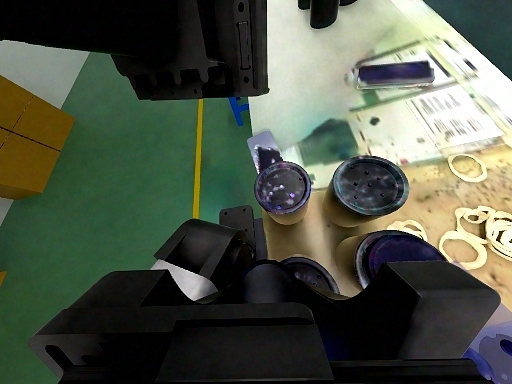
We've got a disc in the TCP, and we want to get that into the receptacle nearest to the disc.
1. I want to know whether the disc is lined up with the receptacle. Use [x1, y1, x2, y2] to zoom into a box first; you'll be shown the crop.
[170, 154, 400, 384]
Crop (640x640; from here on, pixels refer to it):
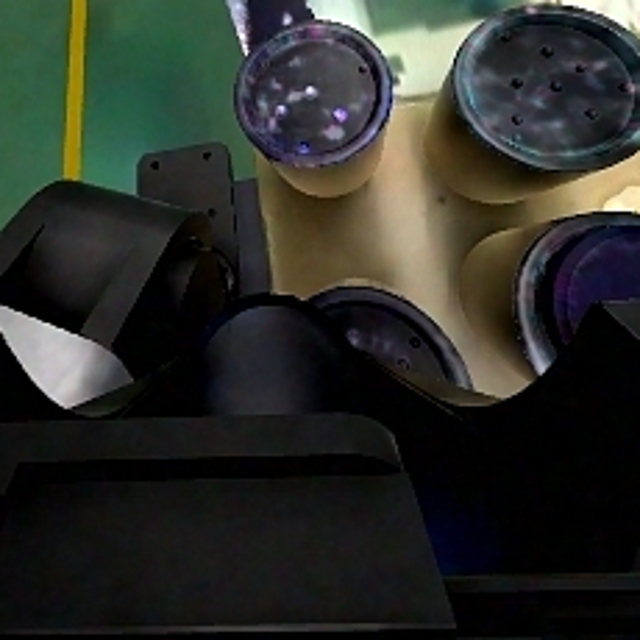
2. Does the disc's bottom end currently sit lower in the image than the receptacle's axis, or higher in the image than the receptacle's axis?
Higher
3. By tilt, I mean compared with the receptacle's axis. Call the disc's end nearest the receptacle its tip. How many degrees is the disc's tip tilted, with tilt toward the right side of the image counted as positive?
-13°
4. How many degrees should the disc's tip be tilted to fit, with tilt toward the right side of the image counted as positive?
13°
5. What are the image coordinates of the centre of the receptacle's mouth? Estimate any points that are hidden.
(365, 397)
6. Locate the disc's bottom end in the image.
(272, 382)
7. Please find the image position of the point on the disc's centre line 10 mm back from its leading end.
(273, 389)
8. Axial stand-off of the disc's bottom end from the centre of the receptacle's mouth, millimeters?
Hard to tell when looking along the axis: probably 0 to 15 mm. A look from the side would settle it.
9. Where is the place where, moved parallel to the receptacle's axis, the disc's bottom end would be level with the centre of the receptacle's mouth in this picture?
(277, 375)
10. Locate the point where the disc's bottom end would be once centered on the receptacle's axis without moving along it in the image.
(365, 406)
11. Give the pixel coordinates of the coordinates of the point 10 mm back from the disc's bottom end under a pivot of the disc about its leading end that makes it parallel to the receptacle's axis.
(266, 390)
